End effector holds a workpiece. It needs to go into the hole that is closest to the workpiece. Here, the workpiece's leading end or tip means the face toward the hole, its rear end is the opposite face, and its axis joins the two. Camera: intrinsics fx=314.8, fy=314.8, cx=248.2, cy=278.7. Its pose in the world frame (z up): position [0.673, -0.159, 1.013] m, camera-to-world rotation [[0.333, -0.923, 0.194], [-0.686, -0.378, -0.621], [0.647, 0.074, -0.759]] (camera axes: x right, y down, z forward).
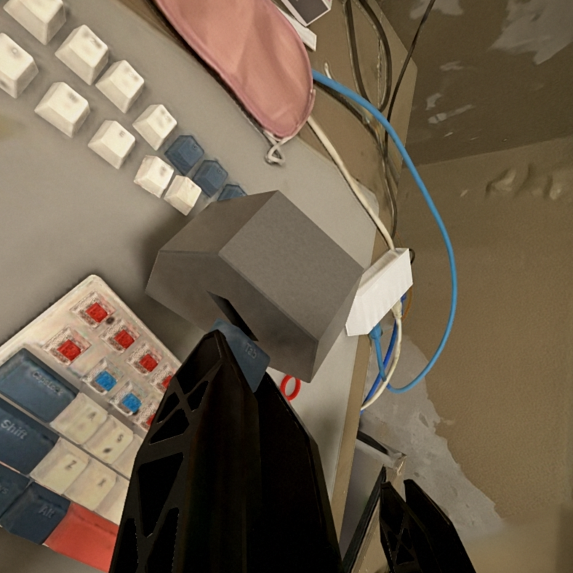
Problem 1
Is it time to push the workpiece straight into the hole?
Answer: Not yet. Swing the workpiece's rear end 8° to the left and 2° toward the viewer, pivoting on its leading end. Move the workpiece 8.7 mm to the left and 4.6 mm away from the viewer. Then guide it straight in.
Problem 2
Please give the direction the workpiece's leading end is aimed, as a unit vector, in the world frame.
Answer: [0.96, -0.28, -0.06]
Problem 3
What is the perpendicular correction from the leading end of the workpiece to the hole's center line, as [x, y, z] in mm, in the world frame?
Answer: [1.7, 3.7, -9.0]
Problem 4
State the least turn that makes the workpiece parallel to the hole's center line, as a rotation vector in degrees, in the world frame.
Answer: [-1, -3, -8]
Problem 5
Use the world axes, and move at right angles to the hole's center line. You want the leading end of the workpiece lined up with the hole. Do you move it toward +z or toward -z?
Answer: -z
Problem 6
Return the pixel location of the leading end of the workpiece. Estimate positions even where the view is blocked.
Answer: (248, 339)
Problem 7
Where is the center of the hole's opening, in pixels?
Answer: (235, 318)
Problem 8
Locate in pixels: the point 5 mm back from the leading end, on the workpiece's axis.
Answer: (241, 351)
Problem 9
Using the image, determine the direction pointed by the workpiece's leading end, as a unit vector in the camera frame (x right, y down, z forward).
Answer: [0.48, -0.78, 0.40]
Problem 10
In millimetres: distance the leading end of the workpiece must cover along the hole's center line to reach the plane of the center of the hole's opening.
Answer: 4.4 mm
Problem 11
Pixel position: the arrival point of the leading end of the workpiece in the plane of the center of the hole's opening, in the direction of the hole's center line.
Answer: (255, 330)
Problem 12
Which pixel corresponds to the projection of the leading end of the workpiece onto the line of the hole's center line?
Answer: (228, 327)
